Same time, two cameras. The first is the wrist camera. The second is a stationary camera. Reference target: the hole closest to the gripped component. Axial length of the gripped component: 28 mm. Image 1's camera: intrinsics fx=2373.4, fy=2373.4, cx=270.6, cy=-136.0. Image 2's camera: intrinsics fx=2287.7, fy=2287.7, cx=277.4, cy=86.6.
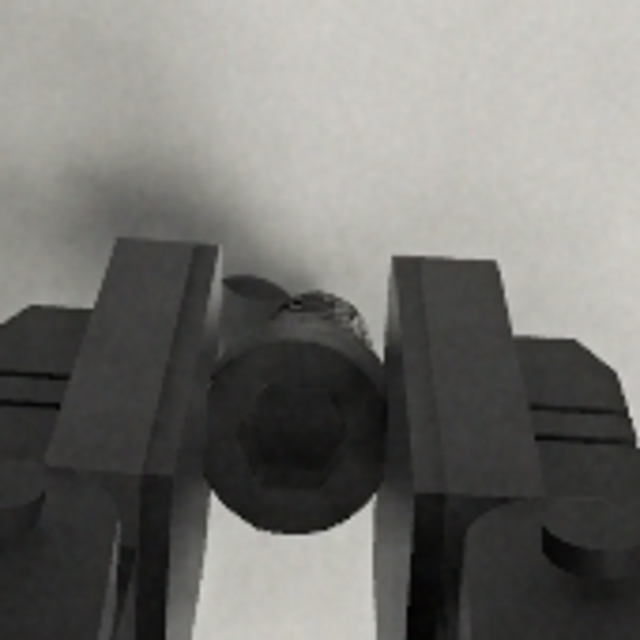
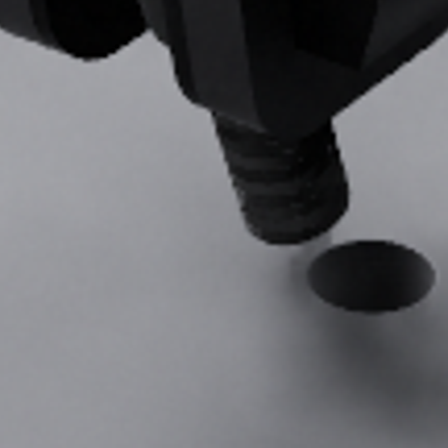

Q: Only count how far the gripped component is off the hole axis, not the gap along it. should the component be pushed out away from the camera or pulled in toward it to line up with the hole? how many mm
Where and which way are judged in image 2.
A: pulled in toward the camera, 2.6 mm
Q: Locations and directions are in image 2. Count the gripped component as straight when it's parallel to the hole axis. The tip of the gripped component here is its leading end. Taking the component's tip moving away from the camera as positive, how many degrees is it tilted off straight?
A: 12°
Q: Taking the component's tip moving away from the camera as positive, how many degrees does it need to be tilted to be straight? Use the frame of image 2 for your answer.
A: -12°
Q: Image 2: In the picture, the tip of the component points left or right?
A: right
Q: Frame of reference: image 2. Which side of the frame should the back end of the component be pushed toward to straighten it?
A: Right
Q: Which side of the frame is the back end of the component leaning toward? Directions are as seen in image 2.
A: Left
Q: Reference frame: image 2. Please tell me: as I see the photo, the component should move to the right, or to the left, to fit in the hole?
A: To the right
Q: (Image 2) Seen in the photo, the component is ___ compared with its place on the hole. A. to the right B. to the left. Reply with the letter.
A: B
